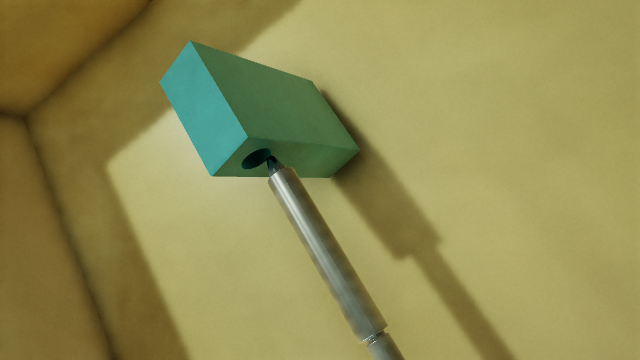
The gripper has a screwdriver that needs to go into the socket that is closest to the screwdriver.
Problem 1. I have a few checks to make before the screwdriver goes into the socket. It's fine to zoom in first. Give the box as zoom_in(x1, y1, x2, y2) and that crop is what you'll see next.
zoom_in(220, 110, 350, 240)
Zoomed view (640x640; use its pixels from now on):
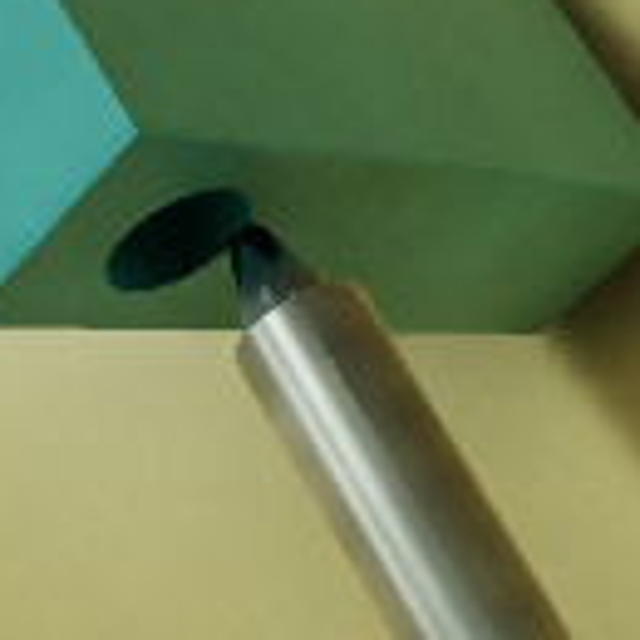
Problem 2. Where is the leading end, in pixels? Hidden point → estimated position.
(241, 228)
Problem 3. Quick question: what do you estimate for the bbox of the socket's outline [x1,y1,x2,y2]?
[105, 188, 251, 291]
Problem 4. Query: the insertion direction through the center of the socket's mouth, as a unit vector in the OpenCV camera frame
[-0.51, -0.79, 0.33]
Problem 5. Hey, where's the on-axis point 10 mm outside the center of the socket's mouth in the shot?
(263, 382)
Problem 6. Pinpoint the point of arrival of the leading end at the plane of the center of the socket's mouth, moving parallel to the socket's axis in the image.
(239, 224)
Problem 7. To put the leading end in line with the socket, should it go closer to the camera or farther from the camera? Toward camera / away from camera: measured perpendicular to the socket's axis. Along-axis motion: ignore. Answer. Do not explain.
closer
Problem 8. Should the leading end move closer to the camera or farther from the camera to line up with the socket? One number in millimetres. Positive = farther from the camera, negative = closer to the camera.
-2.1
